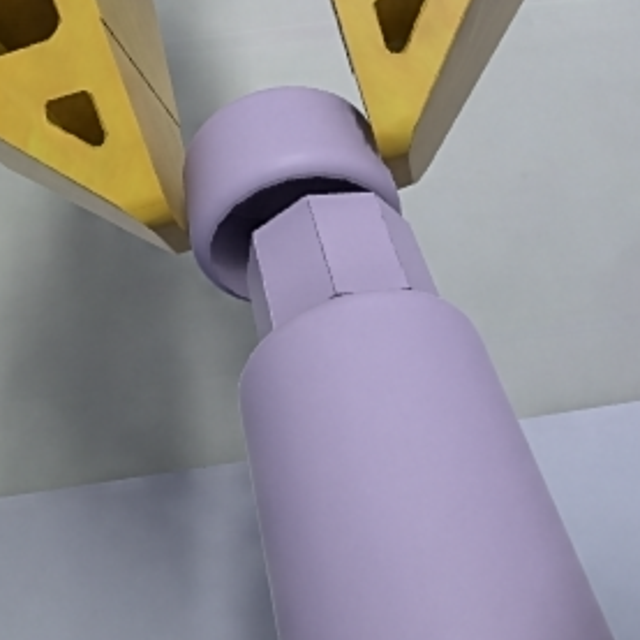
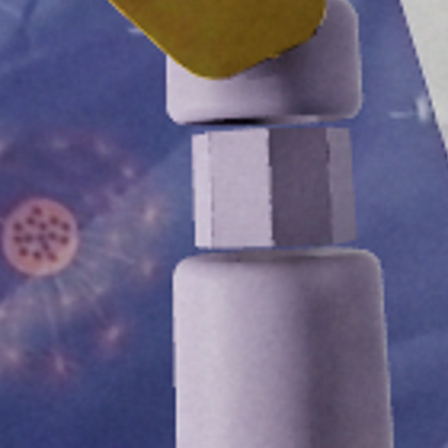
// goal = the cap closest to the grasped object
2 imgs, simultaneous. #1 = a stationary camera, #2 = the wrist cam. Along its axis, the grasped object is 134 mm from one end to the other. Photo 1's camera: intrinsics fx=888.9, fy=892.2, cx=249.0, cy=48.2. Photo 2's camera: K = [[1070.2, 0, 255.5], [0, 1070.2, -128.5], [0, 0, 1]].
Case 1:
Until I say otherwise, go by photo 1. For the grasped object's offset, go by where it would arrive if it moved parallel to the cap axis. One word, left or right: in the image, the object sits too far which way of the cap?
right
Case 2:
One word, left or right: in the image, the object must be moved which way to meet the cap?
left
